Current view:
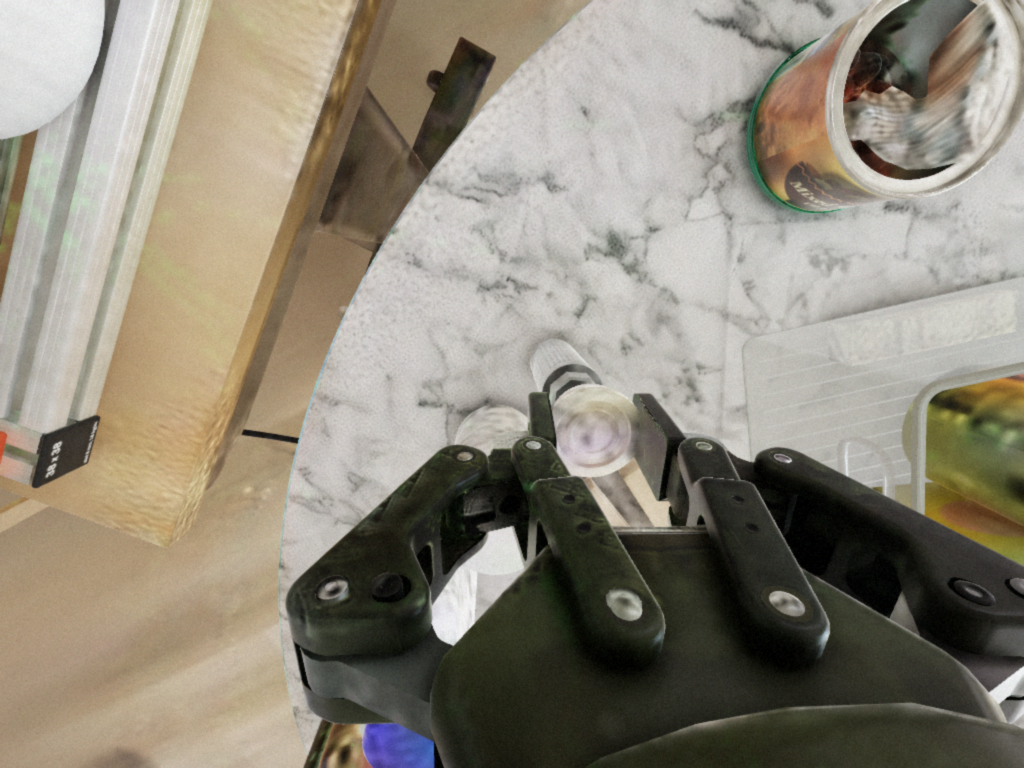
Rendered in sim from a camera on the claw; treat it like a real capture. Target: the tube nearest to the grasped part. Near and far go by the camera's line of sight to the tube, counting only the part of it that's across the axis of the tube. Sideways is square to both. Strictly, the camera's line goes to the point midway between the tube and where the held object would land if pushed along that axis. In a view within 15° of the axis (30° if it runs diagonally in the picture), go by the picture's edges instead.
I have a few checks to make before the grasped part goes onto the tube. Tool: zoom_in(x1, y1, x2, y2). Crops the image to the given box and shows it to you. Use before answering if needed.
zoom_in(520, 370, 650, 500)
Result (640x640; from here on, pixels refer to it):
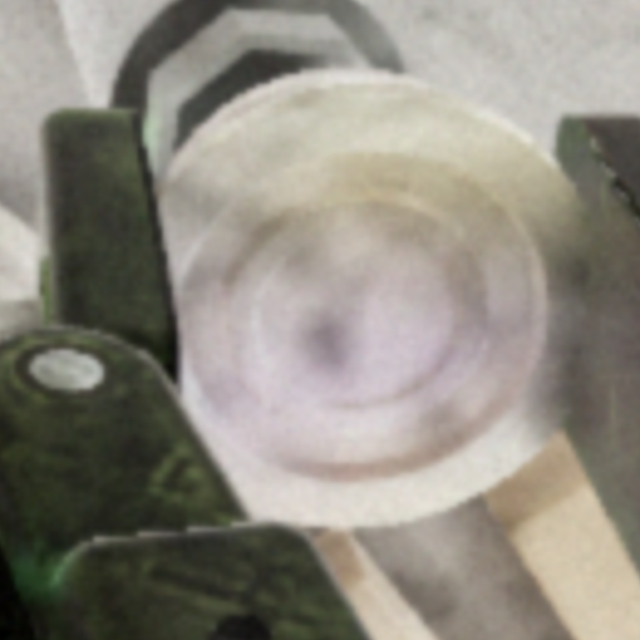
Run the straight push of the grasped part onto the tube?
No. Swing the grasped part's tail end 7° right and 6° closer to the camera, pivoting on its leading end. Shift the grasped part 1.7 mm farther from the camera. Then guide it straight on.
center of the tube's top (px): (282, 158)
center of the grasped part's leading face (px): (334, 238)
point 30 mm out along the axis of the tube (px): (352, 275)
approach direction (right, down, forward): [-0.04, -0.25, 0.97]
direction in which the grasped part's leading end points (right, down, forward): [0.02, -0.39, 0.92]
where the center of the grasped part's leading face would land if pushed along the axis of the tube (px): (276, 141)
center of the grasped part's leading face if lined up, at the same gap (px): (341, 257)
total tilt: 9°
